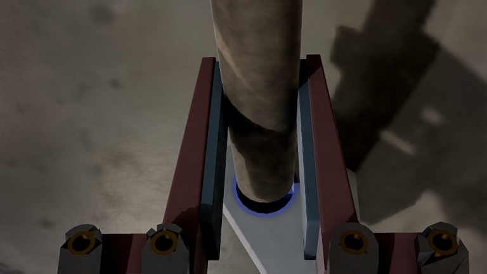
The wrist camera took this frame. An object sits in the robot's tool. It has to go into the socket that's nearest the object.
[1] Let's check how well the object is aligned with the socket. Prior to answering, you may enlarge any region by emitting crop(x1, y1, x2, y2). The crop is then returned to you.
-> crop(180, 84, 370, 274)
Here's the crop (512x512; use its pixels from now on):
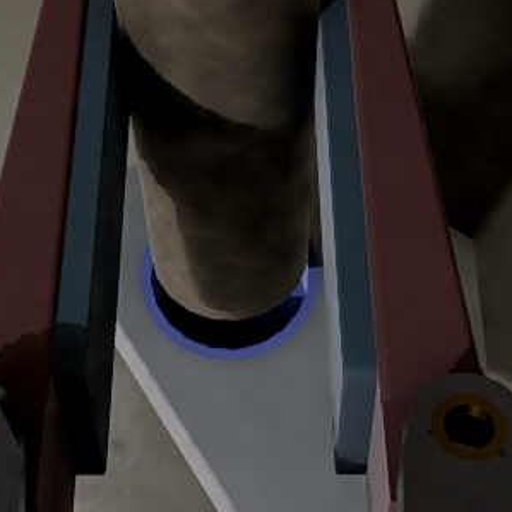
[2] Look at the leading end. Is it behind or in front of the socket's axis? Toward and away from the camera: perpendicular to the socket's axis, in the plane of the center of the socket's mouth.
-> in front
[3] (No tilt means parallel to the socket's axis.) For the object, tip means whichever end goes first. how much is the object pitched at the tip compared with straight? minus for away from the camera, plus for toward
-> +6°
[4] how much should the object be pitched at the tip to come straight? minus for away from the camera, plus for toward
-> -6°
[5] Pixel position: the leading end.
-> [230, 254]
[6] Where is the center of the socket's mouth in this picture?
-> [229, 273]
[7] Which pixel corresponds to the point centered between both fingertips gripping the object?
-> [220, 4]
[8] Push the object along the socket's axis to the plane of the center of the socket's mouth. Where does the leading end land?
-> [233, 283]
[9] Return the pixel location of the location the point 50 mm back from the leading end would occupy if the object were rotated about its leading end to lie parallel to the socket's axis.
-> [215, 104]
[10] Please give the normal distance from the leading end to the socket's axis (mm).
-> 1.8 mm
